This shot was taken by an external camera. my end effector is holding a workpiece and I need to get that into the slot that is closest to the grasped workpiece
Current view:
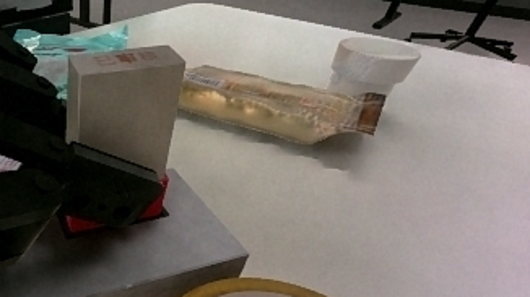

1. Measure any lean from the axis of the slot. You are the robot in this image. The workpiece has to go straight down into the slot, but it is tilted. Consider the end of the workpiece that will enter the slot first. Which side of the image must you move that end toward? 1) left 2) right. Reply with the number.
2
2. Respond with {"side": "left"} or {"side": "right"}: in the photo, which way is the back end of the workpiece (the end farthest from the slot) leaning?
{"side": "right"}
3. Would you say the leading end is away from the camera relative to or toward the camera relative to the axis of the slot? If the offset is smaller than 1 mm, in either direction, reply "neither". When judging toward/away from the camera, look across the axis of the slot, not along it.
neither
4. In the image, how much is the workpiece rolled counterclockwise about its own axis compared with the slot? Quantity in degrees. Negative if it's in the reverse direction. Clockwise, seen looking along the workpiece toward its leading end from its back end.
-2
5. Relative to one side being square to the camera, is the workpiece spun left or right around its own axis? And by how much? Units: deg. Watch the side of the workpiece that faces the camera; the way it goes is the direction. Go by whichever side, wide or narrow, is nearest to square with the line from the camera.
Right, 24 deg
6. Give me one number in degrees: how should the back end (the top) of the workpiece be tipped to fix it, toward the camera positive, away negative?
-6°
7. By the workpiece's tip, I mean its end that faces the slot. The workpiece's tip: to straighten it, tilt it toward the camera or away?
Toward, by 6°.
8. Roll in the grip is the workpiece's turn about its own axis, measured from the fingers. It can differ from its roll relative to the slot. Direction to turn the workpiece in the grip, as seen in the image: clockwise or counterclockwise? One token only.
clockwise
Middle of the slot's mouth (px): (110, 209)
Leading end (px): (109, 207)
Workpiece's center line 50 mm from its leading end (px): (122, 99)
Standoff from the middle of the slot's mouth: 1.2 mm
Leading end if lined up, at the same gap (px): (110, 207)
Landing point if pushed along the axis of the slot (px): (109, 209)
